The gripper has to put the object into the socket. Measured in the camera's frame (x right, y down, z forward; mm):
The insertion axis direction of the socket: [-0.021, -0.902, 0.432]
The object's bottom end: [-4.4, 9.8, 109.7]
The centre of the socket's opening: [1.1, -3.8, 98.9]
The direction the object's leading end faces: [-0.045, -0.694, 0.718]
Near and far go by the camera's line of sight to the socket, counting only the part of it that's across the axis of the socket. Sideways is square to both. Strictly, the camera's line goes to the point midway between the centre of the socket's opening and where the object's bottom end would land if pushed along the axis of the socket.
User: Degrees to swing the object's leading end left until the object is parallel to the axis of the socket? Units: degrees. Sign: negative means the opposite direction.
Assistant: -1

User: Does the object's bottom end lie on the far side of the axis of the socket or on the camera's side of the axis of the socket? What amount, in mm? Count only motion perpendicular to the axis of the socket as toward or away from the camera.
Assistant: 15.7 mm to the far side

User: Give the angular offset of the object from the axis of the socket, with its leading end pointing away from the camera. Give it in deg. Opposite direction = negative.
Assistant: +20

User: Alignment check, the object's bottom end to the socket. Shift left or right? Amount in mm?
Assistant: 5.5 mm right
